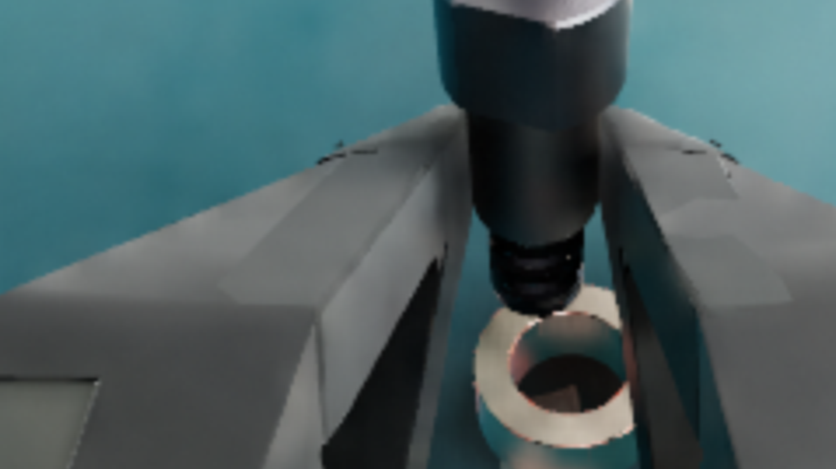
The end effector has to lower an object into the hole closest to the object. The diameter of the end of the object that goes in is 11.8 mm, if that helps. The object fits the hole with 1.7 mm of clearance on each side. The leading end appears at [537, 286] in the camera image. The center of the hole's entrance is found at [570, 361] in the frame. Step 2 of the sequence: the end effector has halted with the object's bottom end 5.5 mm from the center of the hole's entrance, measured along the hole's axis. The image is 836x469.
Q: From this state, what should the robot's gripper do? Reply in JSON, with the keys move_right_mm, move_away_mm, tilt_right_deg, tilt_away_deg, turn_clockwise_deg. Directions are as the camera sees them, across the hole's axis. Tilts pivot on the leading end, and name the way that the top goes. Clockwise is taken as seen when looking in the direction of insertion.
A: {"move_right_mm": 3.9, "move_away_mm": -8.1, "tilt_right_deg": -1, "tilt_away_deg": 1, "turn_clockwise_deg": 0}
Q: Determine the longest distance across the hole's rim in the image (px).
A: 120 px
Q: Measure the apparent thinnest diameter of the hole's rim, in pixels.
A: 100 px
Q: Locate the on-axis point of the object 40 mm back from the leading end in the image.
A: [534, 67]
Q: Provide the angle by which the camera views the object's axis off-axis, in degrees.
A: 35°
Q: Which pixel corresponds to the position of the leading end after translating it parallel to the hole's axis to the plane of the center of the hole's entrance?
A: [539, 311]
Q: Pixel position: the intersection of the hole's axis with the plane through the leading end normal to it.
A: [569, 337]
